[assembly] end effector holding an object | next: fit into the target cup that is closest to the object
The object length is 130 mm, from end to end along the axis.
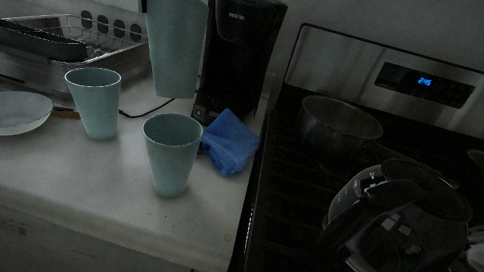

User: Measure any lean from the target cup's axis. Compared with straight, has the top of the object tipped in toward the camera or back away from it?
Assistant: It has tipped 24 degrees back away from the camera.
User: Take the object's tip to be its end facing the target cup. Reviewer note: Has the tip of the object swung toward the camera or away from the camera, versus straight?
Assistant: The tip has swung 24° toward the camera.
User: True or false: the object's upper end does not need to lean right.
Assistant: false
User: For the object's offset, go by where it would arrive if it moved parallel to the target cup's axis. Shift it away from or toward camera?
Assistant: Toward
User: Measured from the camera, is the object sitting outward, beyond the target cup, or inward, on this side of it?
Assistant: Outward
